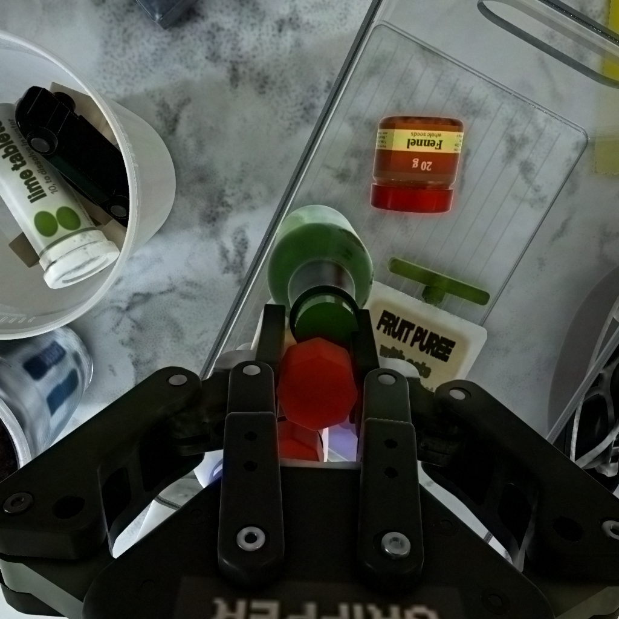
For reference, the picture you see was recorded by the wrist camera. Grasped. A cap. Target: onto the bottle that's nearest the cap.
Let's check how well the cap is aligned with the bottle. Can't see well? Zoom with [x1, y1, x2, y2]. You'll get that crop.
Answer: [200, 290, 450, 540]
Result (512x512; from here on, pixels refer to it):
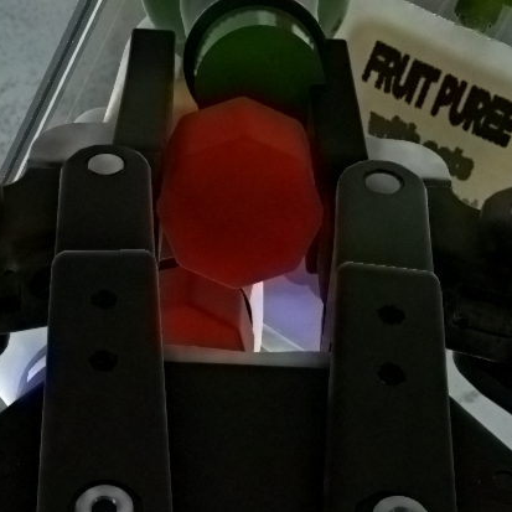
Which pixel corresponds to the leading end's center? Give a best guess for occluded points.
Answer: (237, 172)
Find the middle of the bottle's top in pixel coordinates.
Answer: (260, 88)
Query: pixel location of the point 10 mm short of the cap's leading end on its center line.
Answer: (239, 201)
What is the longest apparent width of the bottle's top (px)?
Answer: 131 px
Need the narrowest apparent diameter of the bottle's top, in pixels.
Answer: 124 px
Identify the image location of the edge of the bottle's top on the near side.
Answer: (255, 24)
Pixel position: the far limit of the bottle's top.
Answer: (264, 150)
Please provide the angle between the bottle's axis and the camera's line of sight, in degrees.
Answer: 17 degrees
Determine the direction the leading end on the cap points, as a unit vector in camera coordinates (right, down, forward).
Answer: [-0.01, -0.30, 0.95]
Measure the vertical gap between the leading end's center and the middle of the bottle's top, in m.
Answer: 0.0053 m
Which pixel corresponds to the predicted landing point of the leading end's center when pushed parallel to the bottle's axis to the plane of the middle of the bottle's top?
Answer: (237, 160)
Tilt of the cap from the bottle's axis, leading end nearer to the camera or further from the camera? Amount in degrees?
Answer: nearer, 3 degrees
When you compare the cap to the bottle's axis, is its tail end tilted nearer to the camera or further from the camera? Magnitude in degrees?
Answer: further, 3 degrees
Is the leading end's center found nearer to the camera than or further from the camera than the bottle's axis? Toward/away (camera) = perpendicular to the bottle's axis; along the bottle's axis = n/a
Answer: further
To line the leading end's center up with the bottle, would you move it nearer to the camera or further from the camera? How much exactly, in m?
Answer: nearer, 0.0114 m
